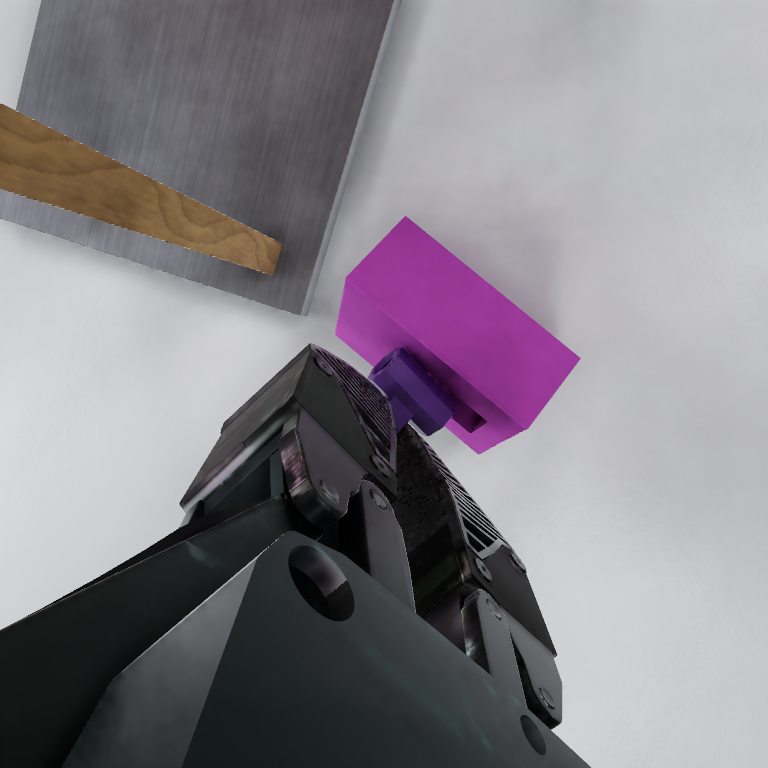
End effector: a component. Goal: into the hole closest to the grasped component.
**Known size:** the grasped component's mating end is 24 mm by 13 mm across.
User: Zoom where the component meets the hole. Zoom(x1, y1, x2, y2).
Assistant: zoom(340, 250, 540, 450)
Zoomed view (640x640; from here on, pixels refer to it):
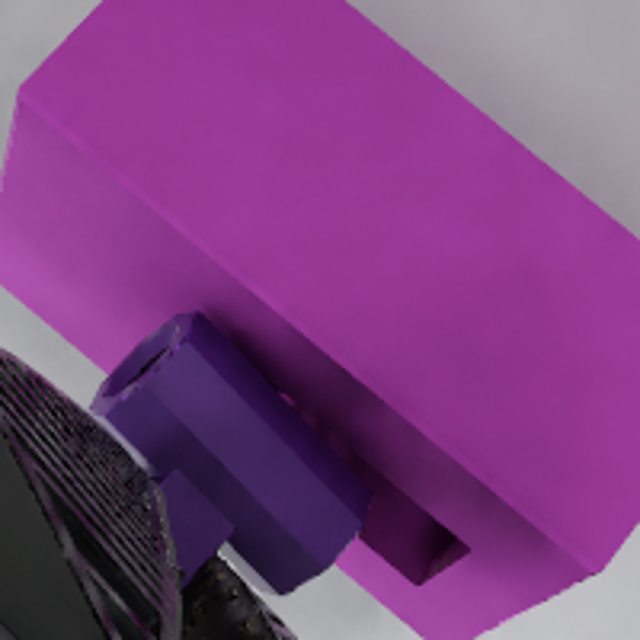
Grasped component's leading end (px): (277, 403)
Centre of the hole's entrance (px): (326, 472)
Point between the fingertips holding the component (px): (120, 560)
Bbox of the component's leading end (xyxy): [173, 308, 382, 495]
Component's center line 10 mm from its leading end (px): (205, 482)
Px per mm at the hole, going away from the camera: 3.6
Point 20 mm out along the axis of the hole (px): (197, 629)
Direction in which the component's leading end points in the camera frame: [0.66, -0.72, 0.20]
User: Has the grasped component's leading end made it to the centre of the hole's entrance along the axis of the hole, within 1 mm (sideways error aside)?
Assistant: Yes
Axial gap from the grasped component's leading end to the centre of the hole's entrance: 0.8 mm
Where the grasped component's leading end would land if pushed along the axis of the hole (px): (282, 397)
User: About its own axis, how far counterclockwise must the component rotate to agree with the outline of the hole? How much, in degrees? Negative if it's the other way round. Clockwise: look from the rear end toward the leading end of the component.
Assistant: 18
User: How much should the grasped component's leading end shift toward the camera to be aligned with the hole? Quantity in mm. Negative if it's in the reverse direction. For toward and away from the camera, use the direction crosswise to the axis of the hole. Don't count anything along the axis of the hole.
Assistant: -7.8
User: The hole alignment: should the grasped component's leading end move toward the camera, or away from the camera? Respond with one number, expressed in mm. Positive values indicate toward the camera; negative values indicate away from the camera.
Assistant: -7.8
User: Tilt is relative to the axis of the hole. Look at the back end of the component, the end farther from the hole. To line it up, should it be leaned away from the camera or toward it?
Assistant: Toward it
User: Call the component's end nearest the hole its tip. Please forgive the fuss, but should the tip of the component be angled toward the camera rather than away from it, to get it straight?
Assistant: No
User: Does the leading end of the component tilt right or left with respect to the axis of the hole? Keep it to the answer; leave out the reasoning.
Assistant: Right
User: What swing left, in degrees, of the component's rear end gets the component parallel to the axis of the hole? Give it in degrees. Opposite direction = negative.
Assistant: -2
